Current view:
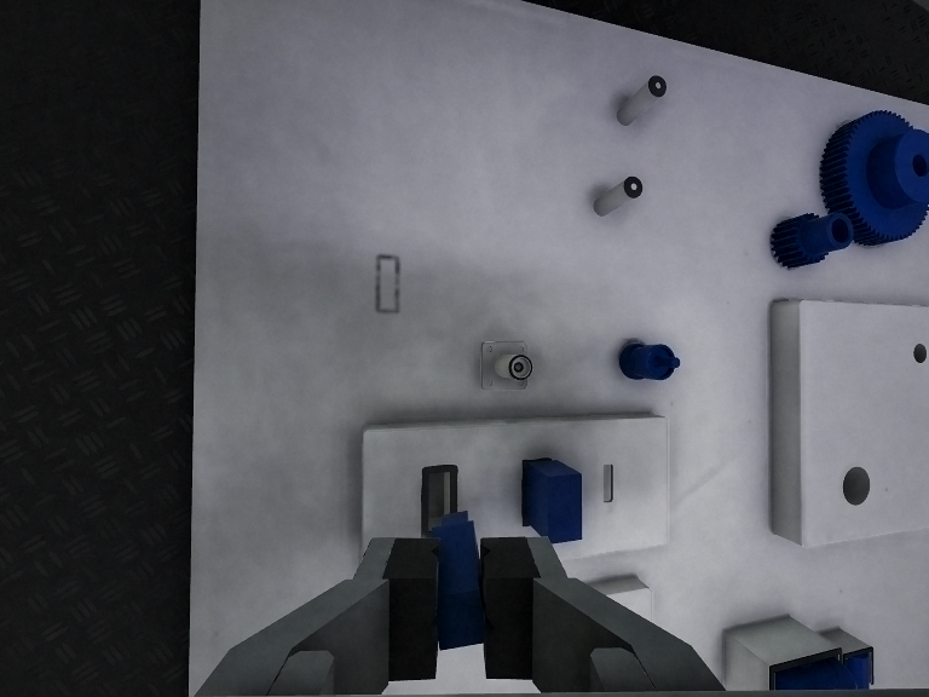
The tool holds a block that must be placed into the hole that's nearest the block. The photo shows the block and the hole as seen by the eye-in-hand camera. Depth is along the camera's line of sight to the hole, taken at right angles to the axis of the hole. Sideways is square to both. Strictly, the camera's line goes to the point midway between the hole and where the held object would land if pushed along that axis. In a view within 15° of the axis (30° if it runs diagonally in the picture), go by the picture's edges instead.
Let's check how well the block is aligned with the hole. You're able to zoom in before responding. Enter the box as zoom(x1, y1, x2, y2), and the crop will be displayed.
zoom(350, 420, 580, 650)
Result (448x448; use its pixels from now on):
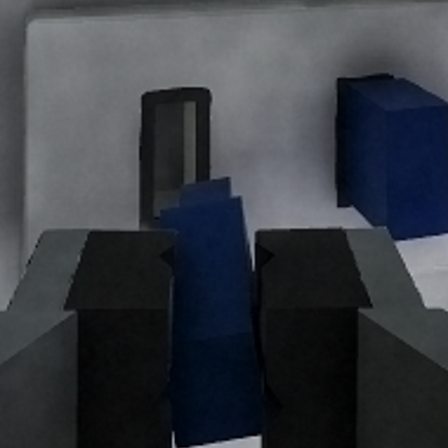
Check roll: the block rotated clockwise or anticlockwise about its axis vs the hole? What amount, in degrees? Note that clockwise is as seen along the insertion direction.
anticlockwise, 10 degrees
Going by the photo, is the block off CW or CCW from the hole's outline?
It's off 10° CCW.
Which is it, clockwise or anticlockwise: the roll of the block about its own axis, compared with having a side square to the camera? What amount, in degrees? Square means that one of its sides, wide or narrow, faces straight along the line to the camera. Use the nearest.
anticlockwise, 10 degrees
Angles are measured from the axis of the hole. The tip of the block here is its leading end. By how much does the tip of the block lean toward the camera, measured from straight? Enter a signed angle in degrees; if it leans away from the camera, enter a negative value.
-7°
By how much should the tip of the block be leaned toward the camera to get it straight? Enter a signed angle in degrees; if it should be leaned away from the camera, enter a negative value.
7°
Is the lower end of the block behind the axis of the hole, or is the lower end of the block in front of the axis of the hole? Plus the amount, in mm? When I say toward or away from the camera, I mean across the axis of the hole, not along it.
in front, 0.3 mm
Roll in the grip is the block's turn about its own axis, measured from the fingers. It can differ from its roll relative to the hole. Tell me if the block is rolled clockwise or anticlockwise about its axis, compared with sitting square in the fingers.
anticlockwise
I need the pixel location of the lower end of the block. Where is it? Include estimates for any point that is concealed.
(216, 251)
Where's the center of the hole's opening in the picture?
(175, 160)
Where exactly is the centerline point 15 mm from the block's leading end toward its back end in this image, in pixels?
(215, 320)
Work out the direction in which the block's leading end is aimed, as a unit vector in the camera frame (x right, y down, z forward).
[0.00, 0.03, 1.00]
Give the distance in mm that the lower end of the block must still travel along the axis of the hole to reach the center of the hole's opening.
31.2 mm
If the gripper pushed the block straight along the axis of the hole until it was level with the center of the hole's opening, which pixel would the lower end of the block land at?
(172, 159)
